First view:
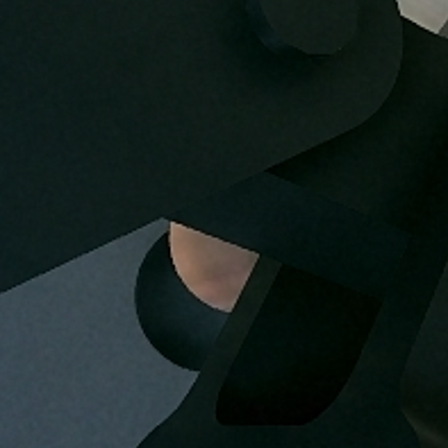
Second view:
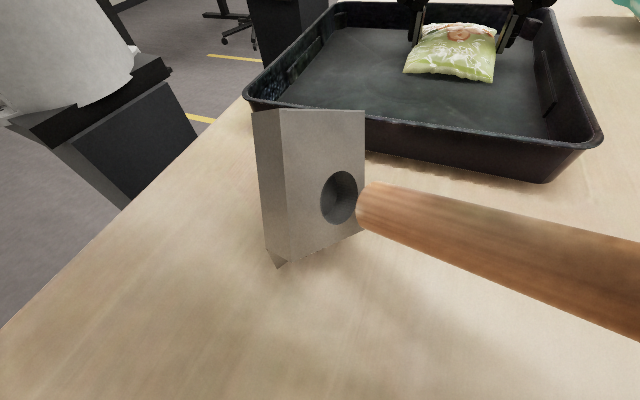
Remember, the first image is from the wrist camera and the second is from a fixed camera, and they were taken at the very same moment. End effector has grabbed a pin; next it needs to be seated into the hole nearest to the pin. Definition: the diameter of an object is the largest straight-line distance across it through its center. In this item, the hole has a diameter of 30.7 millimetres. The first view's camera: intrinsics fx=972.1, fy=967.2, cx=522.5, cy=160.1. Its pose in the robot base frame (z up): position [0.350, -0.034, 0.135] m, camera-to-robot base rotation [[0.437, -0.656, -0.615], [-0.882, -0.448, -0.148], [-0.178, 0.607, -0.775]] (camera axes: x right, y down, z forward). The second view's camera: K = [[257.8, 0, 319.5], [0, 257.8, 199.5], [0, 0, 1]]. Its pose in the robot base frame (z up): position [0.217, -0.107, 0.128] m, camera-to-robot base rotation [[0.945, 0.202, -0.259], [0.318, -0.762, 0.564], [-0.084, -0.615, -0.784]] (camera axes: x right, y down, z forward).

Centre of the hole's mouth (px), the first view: [216, 293]
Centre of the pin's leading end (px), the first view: [238, 241]
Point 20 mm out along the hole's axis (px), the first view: [253, 285]
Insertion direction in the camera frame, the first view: [-0.58, 0.17, 0.80]
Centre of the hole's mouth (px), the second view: [340, 198]
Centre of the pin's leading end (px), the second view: [369, 204]
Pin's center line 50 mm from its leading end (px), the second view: [468, 236]
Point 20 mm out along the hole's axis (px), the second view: [369, 204]
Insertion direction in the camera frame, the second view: [-0.67, -0.16, 0.72]
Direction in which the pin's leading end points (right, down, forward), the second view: [-0.67, -0.25, 0.70]
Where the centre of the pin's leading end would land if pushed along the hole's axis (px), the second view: [350, 200]
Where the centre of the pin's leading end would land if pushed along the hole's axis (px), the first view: [213, 248]
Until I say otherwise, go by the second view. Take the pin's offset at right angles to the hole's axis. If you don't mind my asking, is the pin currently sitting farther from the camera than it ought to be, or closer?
farther
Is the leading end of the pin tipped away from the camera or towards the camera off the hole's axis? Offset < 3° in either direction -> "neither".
neither
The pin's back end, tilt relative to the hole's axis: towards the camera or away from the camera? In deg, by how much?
Away, 1°
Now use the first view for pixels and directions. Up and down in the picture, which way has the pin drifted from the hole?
Up
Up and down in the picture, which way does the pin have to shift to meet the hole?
Down
